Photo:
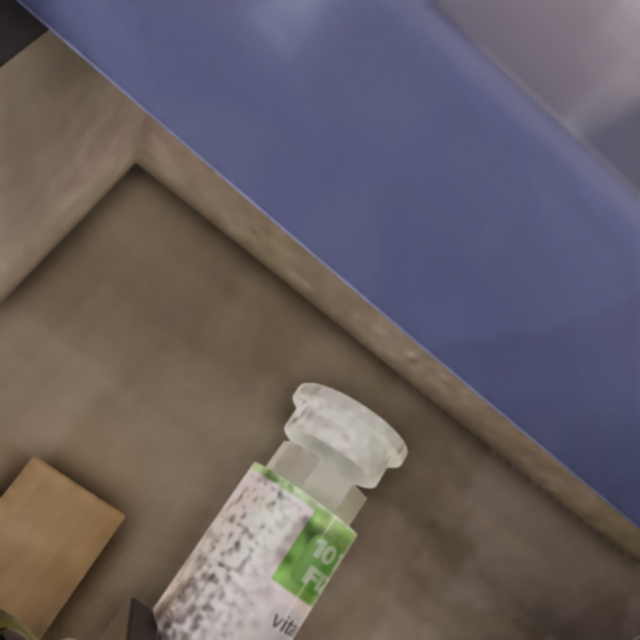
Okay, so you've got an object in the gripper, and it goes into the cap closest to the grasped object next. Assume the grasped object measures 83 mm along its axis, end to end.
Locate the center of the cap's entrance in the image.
[328, 457]
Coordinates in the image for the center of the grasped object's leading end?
[324, 468]
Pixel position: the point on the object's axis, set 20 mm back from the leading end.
[275, 542]
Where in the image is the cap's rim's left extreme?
[285, 429]
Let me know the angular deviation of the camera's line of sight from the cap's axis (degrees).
78.3
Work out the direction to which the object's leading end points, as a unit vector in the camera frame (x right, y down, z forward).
[0.56, -0.77, 0.29]
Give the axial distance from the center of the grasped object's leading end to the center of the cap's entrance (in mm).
6.1
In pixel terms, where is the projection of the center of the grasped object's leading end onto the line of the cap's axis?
[316, 477]
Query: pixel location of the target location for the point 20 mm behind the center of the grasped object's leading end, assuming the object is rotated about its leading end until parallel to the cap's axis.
[277, 543]
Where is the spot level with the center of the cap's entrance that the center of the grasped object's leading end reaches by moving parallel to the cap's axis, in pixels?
[338, 447]
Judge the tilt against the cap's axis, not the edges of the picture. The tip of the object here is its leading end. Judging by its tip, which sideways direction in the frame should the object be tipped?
Left
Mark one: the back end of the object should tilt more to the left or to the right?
right
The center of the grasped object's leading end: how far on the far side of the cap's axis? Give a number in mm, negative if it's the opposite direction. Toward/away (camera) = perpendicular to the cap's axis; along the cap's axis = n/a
-16.4
